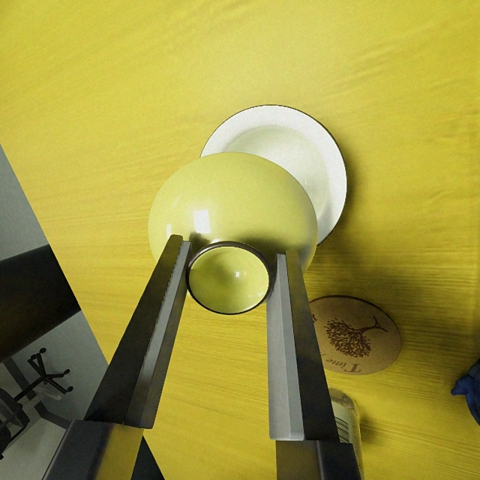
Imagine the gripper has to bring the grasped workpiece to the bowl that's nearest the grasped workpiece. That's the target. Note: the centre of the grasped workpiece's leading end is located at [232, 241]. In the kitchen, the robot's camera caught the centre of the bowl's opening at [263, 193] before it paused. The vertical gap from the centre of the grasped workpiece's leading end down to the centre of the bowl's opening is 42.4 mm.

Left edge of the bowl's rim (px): [199, 189]
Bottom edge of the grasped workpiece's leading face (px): [233, 306]
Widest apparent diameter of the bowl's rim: 150 px
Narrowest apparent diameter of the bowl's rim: 143 px
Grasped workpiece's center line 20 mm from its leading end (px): [230, 263]
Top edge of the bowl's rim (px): [266, 109]
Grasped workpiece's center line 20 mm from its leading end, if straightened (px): [212, 260]
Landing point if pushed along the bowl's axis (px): [258, 215]
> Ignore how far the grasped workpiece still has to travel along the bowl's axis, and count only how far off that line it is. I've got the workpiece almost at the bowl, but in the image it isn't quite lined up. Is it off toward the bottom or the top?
bottom
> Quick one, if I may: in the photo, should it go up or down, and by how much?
Up, 14 mm
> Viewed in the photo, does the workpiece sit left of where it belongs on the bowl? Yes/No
Yes
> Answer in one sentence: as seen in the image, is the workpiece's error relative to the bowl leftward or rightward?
Its error is leftward.
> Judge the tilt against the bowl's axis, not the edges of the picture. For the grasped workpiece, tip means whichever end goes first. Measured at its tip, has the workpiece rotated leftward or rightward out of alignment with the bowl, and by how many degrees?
Leftward, 20°
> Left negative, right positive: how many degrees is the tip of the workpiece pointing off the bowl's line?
-20°
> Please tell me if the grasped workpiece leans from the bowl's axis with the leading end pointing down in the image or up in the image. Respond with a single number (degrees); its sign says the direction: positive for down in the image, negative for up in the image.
-1
